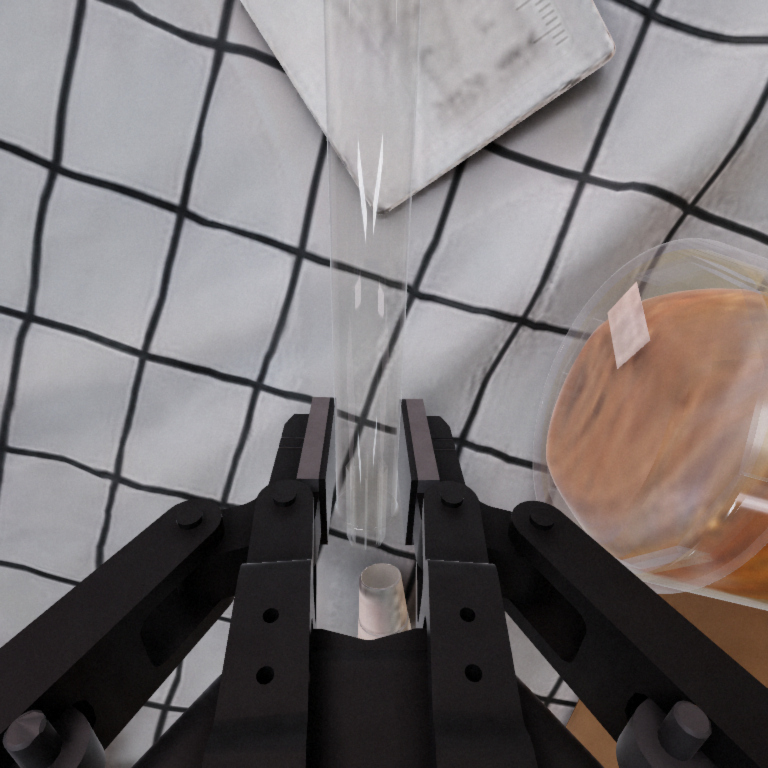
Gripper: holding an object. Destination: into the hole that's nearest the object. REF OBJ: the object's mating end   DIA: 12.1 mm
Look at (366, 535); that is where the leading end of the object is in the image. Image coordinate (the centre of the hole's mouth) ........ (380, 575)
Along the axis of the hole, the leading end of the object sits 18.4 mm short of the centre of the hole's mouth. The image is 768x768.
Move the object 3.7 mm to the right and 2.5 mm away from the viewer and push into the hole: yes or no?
No. Tilt the object's back end 4 deg to the left and 13 deg away from the viewer, pivoting on its leading end. Then make that move, and push it straight in.

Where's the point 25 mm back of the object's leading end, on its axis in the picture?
(366, 477)

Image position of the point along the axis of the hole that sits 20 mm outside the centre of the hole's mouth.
(376, 526)

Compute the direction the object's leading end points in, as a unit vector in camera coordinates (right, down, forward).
[-0.03, 0.88, 0.48]

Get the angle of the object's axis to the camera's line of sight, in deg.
44

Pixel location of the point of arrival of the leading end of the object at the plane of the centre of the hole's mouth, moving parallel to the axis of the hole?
(370, 581)
